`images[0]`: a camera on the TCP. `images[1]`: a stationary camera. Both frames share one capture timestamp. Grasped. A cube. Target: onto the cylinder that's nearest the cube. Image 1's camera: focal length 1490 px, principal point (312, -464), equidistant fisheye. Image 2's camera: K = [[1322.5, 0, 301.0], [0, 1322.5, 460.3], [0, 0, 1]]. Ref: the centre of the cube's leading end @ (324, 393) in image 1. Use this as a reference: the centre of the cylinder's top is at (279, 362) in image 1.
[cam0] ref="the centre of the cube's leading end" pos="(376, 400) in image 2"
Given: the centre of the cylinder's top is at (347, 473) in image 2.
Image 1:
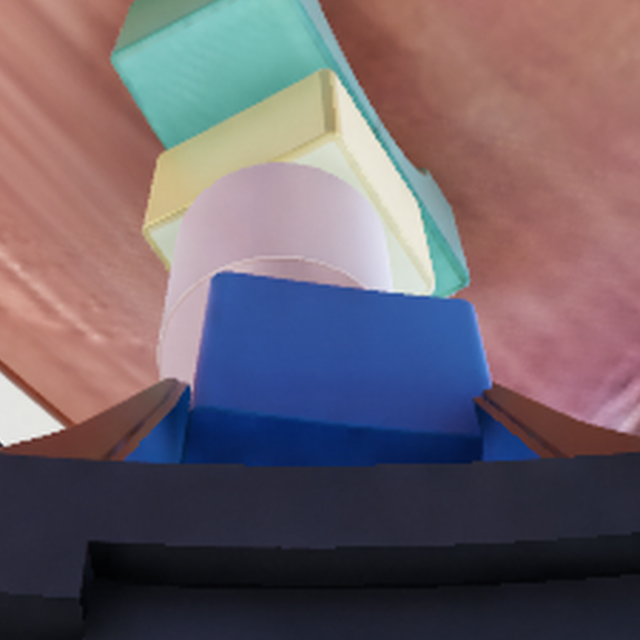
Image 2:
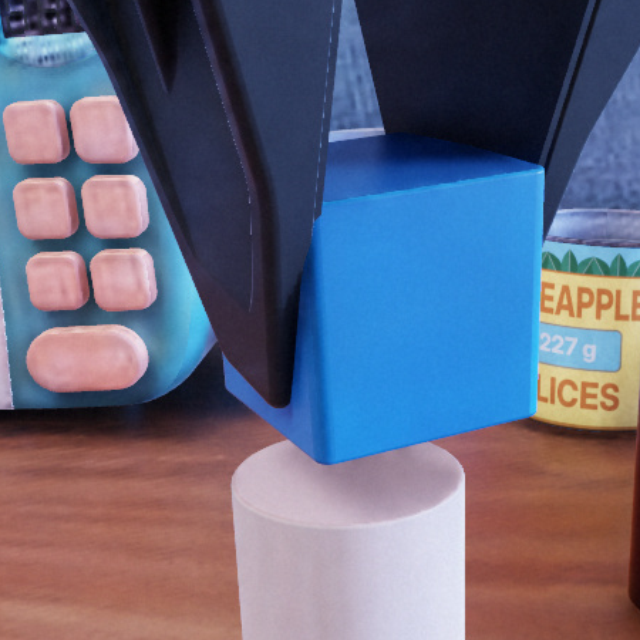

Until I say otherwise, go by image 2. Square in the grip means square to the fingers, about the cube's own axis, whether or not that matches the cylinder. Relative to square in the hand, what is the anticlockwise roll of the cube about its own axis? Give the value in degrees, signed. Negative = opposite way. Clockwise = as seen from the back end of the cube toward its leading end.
-9

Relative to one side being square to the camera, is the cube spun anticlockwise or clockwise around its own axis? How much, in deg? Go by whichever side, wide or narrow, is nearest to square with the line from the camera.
27 degrees anticlockwise

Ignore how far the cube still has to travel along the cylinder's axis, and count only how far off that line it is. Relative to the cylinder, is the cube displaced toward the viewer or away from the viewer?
Away from the viewer

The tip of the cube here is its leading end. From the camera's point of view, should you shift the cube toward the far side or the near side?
The near side
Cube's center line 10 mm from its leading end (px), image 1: (325, 440)
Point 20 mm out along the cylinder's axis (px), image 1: (278, 452)
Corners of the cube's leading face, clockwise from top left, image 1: (211, 266), (477, 299), (429, 505), (178, 475)
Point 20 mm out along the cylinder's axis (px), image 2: (341, 316)
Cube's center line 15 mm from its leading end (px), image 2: (372, 282)
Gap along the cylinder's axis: 8.1 mm
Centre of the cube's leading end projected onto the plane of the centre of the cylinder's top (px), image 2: (377, 461)
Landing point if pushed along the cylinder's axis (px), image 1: (323, 358)
